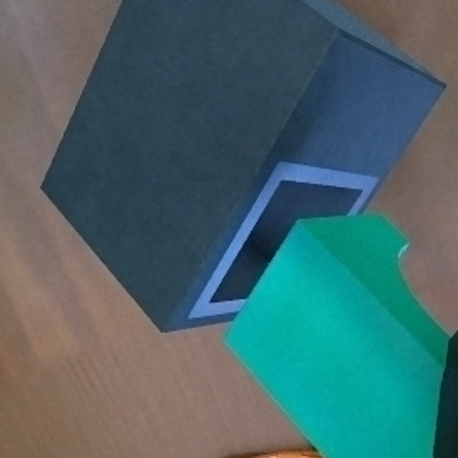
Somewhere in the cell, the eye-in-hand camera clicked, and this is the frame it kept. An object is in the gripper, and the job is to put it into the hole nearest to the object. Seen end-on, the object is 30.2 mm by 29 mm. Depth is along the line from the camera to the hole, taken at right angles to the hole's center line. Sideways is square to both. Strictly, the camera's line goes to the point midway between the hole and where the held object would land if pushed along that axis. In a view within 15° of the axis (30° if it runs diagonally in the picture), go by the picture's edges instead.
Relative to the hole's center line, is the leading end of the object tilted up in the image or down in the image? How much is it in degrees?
Up, 1.5°
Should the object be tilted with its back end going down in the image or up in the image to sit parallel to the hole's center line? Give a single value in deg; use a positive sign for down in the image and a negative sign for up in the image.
-1.5
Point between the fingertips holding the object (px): (450, 423)
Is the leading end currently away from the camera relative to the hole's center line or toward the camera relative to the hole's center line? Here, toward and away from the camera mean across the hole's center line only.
Toward
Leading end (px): (303, 271)
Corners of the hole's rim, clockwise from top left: (281, 179), (363, 189), (296, 292), (207, 303)
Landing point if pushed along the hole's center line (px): (243, 212)
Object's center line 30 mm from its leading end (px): (404, 378)
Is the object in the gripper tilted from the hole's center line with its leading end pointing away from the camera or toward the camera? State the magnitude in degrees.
Toward, 3.1°
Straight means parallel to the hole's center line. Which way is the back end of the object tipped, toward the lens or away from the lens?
Away from the lens
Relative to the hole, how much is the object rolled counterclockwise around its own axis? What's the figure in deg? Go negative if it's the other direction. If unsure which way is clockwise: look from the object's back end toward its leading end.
3.5
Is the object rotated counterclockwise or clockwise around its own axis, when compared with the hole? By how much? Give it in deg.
Counterclockwise, 3.5°
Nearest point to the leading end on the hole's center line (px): (343, 295)
